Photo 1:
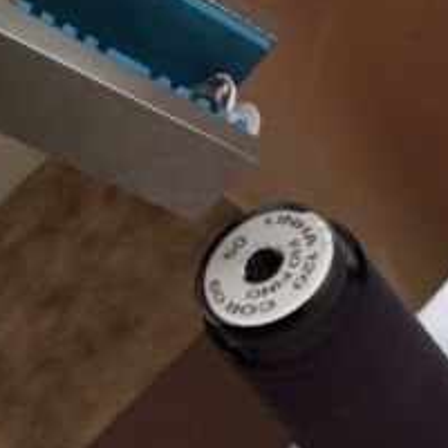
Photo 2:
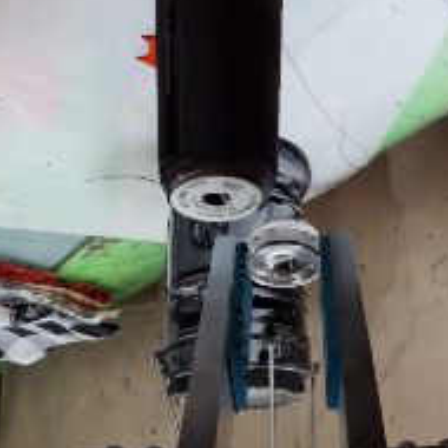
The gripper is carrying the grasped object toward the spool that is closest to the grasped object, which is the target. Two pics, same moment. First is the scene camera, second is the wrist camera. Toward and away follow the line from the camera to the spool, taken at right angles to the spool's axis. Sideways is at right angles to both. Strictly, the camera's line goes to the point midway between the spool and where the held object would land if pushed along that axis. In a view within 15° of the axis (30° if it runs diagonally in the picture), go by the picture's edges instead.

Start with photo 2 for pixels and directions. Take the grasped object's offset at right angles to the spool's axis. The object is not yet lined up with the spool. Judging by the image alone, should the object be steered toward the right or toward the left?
Toward the left

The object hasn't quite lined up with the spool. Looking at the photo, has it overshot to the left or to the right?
It has overshot to the right.

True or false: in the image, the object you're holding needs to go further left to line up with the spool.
True

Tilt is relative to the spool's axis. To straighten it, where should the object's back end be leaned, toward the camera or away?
It should be leaned away from the camera.

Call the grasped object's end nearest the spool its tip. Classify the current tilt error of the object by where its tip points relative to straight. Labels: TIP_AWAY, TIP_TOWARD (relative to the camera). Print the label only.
TIP_AWAY

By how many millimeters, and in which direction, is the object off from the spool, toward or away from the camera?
5.3 mm toward the camera
